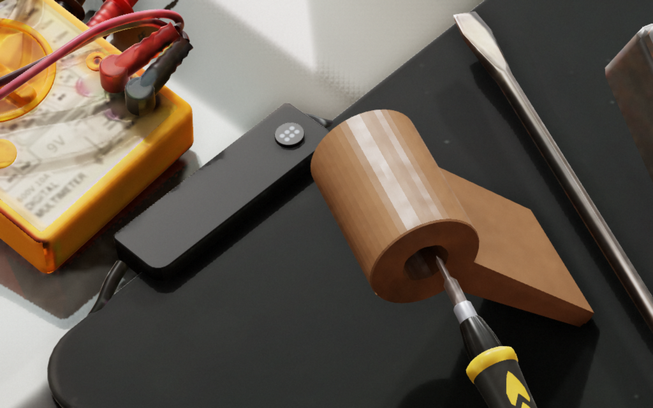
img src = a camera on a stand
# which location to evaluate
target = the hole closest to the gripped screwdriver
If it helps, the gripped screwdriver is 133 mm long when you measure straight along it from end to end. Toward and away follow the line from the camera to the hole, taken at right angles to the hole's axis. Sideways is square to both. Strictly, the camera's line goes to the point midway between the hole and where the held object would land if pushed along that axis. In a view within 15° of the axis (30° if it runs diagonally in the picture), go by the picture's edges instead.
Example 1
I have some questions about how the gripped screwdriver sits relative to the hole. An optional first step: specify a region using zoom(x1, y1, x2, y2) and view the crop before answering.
zoom(340, 190, 510, 360)
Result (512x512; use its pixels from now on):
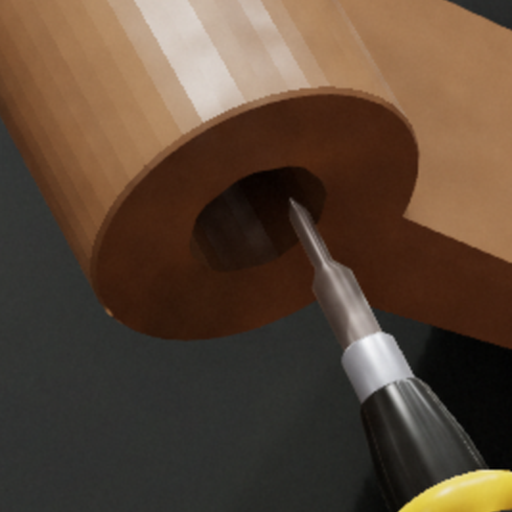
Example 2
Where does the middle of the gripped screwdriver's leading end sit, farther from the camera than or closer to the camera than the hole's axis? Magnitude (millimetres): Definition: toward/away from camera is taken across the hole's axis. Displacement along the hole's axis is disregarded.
Closer, 2 mm
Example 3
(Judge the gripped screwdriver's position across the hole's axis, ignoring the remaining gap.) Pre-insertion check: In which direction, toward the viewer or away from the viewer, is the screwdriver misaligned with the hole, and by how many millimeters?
Toward the viewer, 2 mm
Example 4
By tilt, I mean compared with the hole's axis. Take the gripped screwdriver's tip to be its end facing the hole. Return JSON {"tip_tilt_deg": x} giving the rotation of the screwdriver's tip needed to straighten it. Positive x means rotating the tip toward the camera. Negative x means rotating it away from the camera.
{"tip_tilt_deg": -11}
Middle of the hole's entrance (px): (258, 219)
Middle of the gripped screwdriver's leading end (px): (290, 198)
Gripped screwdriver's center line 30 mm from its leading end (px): (429, 471)
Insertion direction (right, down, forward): [-0.37, -0.70, 0.61]
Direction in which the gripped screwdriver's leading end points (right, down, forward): [-0.39, -0.81, 0.44]
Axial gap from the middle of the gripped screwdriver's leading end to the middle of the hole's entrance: 1 mm
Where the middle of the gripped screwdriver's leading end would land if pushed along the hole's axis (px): (286, 191)
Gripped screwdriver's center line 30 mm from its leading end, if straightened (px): (426, 438)
